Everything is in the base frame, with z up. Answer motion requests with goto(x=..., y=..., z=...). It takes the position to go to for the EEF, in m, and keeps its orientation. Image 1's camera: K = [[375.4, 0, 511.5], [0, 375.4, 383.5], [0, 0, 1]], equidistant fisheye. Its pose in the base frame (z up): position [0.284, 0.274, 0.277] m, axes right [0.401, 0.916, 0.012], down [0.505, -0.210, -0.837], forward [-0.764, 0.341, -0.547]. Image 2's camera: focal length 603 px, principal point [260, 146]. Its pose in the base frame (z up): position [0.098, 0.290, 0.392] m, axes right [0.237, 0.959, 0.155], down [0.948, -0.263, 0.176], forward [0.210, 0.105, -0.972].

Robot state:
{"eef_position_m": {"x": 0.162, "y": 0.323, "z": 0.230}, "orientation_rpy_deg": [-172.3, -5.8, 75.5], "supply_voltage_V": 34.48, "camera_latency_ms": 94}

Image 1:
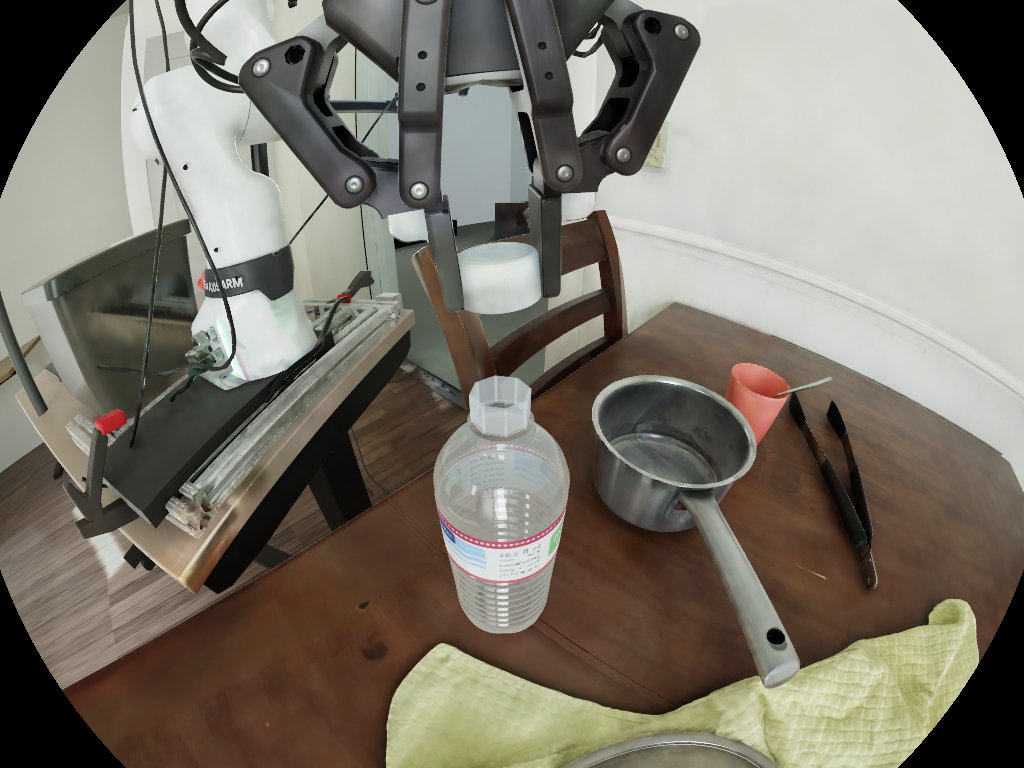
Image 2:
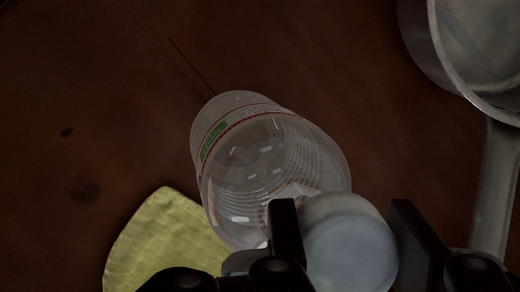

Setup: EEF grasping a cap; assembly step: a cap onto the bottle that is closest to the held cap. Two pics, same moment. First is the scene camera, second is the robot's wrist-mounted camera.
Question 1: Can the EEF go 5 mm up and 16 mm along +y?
goto(x=0.162, y=0.339, z=0.235)
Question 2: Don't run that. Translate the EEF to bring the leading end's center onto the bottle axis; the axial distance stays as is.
goto(x=0.169, y=0.321, z=0.230)
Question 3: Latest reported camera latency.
94 ms
